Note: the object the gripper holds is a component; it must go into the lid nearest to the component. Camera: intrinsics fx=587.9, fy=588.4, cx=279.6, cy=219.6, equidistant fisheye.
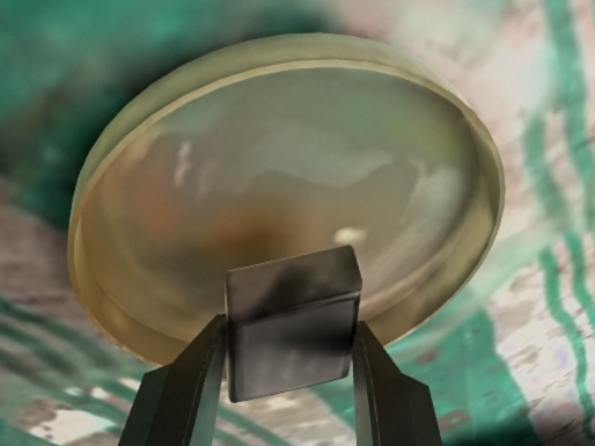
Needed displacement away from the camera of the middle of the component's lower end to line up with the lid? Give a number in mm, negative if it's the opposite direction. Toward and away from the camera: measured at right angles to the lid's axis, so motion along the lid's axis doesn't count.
-12
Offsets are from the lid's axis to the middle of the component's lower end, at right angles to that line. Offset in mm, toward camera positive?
-12 mm
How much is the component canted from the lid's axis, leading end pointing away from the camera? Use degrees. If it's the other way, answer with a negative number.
0
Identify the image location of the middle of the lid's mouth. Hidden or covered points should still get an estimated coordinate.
(298, 262)
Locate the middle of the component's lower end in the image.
(281, 305)
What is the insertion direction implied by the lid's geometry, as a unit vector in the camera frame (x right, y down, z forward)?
[-0.19, -0.69, 0.70]
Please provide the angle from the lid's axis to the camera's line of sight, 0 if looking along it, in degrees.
50 deg
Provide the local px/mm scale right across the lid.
4.1
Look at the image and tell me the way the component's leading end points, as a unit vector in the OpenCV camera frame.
[-0.13, -0.70, 0.70]
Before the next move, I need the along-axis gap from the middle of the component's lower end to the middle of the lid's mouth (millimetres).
3 mm
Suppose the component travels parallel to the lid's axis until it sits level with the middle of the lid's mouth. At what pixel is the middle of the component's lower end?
(279, 297)
